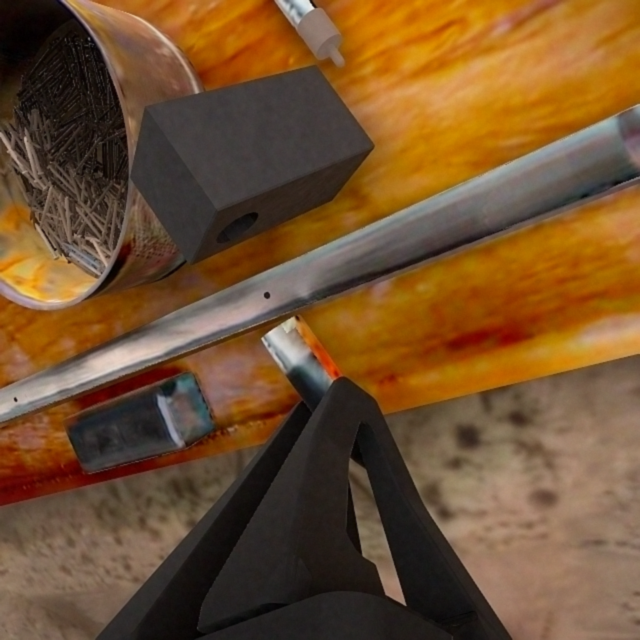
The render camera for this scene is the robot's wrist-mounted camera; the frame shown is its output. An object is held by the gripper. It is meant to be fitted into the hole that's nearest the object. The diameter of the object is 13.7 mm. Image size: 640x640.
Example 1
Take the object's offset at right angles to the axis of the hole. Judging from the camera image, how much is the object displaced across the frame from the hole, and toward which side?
6.1 mm toward the left

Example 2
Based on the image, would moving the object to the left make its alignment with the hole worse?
Yes

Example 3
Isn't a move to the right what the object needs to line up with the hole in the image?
Yes

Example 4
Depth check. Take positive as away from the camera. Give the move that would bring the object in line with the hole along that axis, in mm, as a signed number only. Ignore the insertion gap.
-4.5

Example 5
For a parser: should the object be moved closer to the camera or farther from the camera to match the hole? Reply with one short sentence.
It should be moved closer to the camera.

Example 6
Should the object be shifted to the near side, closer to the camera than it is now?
Yes
